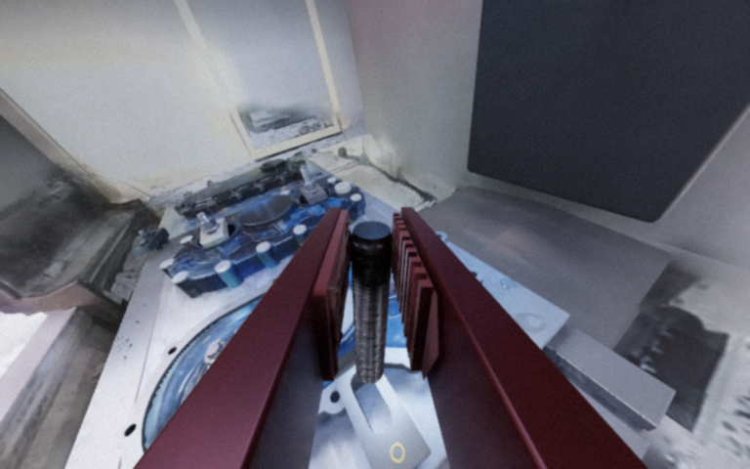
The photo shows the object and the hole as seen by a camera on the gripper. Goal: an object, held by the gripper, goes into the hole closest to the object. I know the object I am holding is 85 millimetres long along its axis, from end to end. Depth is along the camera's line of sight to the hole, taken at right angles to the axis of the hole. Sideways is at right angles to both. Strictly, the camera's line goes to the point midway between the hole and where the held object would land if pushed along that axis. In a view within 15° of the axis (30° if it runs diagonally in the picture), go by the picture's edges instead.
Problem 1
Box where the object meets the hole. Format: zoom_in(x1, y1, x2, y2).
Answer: zoom_in(260, 199, 530, 469)
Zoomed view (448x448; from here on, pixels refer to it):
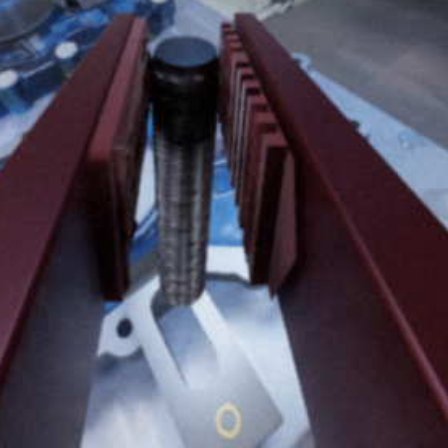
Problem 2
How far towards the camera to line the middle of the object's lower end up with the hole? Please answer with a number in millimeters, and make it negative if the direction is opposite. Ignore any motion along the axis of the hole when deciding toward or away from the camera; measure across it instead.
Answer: -17
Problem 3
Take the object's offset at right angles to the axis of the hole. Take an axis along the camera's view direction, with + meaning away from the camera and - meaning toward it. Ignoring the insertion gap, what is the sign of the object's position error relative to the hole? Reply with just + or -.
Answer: -
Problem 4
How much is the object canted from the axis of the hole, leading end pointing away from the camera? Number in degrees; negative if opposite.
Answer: -1
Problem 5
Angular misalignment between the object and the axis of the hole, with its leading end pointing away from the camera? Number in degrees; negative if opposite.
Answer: -1
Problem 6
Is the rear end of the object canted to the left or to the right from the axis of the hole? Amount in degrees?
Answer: Right, 13°
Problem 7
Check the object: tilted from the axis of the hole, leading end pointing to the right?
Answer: No
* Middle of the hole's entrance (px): (182, 332)
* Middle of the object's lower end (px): (182, 281)
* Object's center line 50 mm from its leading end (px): (183, 172)
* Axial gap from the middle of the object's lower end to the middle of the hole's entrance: 90 mm
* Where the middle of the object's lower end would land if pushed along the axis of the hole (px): (216, 356)
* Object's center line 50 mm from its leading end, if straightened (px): (144, 197)
